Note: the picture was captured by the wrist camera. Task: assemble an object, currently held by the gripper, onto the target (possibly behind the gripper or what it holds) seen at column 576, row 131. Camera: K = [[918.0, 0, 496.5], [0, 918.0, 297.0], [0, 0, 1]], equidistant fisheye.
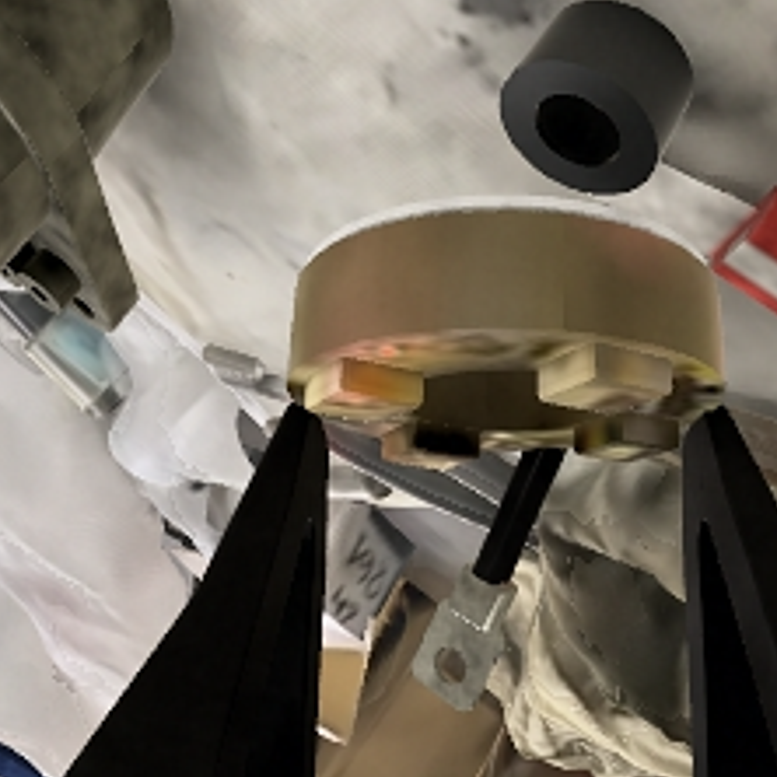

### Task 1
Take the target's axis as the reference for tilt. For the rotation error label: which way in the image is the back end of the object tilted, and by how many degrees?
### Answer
Right, 28°

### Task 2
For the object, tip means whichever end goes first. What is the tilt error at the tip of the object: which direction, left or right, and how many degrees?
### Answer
Left, 28°

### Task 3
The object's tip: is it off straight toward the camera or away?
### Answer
Toward, by 5°.

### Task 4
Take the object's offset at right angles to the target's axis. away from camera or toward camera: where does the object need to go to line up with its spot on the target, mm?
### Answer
away from camera, 1 mm

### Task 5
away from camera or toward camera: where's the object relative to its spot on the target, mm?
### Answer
toward camera, 1 mm

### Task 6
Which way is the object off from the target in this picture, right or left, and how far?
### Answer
Right, 3 mm

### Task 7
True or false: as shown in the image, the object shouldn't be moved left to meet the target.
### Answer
False

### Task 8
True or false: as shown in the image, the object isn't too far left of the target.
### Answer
True
